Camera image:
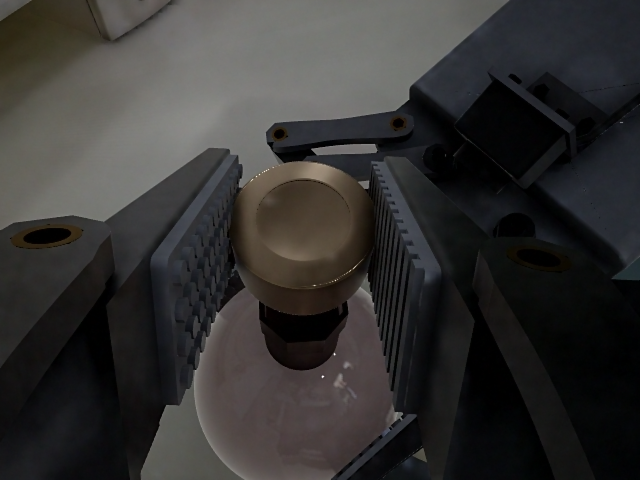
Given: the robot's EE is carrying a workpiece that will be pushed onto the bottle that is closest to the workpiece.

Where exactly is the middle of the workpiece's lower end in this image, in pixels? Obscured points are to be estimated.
[303, 253]

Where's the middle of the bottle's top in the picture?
[303, 298]

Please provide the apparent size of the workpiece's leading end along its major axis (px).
133

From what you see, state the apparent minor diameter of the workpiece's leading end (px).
117

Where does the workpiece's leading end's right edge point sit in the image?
[369, 255]

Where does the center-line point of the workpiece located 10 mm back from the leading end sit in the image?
[303, 230]

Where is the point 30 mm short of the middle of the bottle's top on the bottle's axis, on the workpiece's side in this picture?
[305, 240]

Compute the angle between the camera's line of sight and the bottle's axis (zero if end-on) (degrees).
23

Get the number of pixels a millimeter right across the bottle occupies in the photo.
3.9

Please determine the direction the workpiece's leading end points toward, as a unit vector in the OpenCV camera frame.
[-0.03, 0.49, 0.87]

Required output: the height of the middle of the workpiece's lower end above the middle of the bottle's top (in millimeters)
20.1

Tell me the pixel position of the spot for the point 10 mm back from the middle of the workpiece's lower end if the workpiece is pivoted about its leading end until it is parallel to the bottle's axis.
[303, 230]

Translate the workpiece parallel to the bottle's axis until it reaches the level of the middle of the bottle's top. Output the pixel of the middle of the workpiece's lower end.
[301, 290]

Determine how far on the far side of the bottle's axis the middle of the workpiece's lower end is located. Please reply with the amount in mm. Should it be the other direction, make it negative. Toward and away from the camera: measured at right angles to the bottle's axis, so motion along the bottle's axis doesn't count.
+2.3

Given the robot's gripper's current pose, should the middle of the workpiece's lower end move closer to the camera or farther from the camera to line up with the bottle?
Closer

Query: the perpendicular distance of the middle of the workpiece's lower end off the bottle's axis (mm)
2.3
